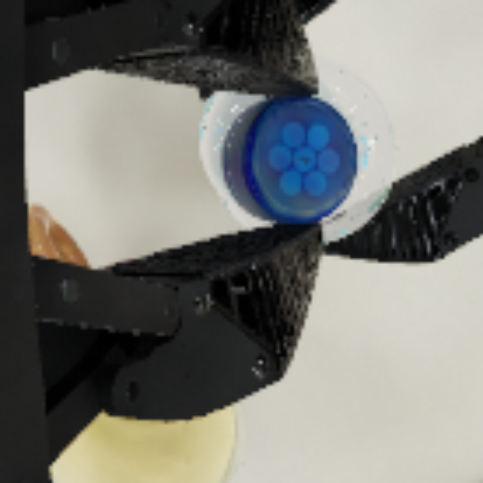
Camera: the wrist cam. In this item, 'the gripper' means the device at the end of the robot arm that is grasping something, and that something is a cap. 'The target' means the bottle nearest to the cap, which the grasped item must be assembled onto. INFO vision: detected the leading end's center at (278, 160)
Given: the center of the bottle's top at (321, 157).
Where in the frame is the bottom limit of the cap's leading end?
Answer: (282, 222)

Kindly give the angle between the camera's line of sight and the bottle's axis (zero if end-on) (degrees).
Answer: 9°

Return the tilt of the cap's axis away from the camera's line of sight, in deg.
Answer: 22°

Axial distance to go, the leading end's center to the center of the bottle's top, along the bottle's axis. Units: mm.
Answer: Hard to tell when looking along the axis: probably 0 to 21 mm. A side view would help.

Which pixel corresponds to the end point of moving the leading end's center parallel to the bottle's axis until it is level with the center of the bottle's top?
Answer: (273, 157)

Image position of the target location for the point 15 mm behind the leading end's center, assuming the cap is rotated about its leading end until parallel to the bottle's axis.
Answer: (284, 163)

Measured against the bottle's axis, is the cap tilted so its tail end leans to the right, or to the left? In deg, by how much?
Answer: right, 16°

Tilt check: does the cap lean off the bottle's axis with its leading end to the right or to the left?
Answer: left

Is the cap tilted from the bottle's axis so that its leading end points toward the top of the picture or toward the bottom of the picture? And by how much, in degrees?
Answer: down, 3°

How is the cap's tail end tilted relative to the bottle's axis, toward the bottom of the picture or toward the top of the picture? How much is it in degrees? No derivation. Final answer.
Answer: up, 3°

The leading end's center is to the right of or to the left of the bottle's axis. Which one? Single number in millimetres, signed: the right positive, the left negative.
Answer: -13

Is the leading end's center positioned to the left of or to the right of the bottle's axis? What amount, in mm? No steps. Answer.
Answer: left, 13 mm

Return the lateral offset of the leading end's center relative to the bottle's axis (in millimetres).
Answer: 13 mm
